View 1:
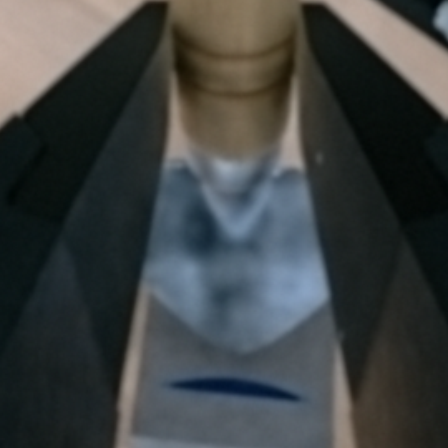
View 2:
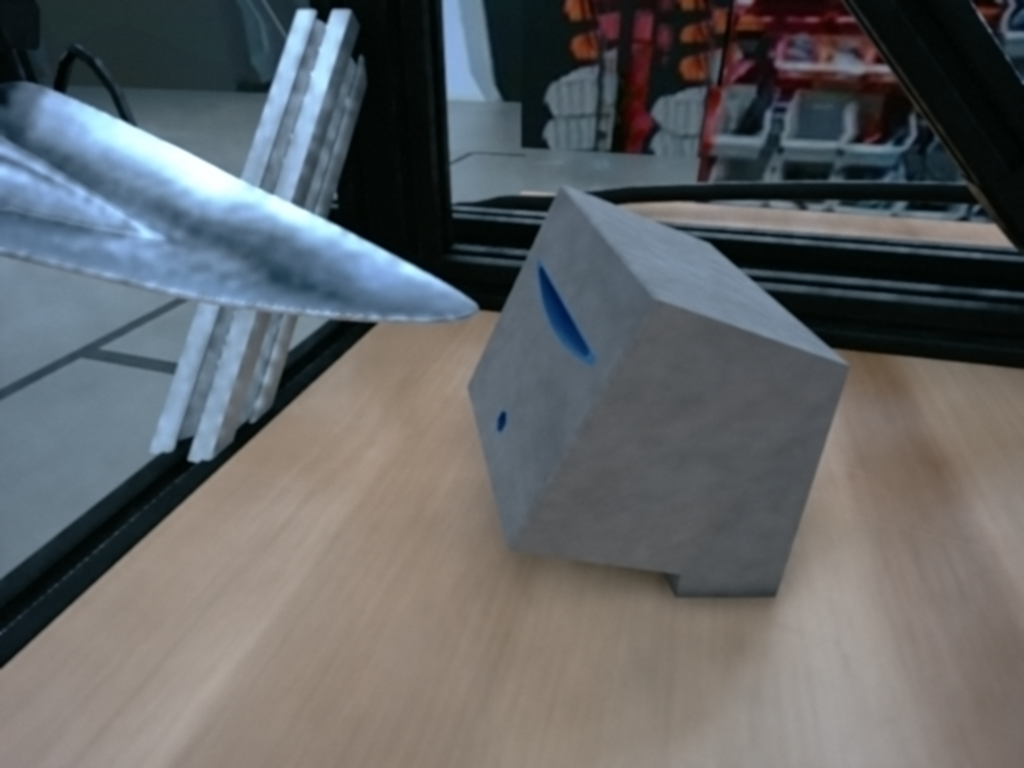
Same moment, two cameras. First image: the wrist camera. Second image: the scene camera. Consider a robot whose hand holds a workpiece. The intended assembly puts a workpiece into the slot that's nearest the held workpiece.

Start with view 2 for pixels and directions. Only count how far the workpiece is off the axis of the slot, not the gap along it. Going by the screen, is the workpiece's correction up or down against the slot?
The correction is up on the screen.
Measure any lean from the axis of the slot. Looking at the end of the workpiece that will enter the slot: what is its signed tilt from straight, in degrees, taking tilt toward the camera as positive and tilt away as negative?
-4.8°
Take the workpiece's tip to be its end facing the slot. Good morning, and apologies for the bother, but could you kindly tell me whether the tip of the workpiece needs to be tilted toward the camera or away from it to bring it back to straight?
Toward
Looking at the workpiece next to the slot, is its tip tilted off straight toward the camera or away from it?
Its tip is tilted off away from the camera.
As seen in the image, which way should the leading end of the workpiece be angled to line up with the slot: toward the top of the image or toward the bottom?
bottom
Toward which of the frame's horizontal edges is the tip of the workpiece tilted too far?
Toward the top edge
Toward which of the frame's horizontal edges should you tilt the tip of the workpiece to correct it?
Toward the bottom edge
